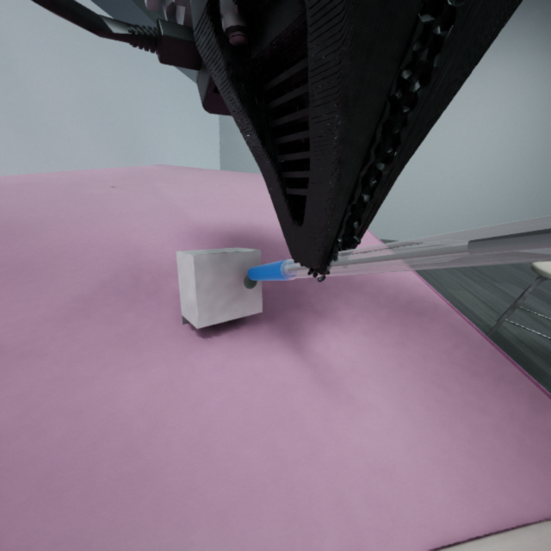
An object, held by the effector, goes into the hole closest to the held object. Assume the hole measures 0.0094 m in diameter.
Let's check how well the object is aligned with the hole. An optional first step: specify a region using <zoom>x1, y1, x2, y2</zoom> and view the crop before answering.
<zoom>200, 220, 300, 320</zoom>
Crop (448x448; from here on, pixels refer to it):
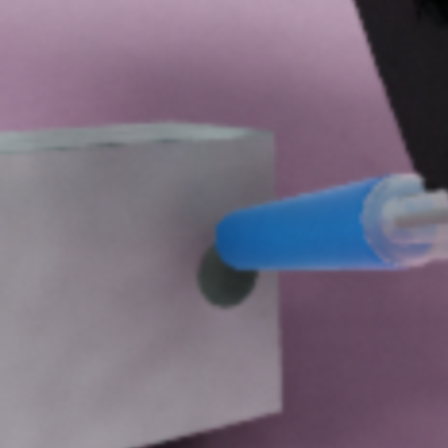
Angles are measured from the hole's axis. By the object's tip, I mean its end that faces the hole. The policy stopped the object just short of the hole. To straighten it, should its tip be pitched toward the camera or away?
Its tip should be pitched toward the camera.
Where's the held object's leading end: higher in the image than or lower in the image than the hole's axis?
higher
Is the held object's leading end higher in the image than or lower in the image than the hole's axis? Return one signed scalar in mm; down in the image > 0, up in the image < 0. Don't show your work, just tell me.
-4.6
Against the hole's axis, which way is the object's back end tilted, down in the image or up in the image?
up
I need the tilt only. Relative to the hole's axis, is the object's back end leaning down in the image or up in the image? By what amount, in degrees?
7° up
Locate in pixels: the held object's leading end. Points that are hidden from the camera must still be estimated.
[240, 240]
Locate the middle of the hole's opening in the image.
[228, 273]
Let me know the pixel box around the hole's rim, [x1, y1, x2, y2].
[197, 237, 258, 307]
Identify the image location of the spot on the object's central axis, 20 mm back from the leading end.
[306, 232]
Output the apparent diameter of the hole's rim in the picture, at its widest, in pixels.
71
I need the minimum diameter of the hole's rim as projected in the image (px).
59
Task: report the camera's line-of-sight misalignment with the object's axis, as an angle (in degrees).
22
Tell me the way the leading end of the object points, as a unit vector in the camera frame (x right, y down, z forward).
[-0.46, 0.04, 0.89]
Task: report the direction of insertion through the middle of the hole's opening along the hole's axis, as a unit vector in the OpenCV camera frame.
[-0.60, -0.14, 0.78]
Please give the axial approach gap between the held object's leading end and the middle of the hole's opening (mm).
2.4
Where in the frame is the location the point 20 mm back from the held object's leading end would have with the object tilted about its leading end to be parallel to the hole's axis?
[332, 263]
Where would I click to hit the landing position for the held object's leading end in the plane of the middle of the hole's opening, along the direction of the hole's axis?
[231, 237]
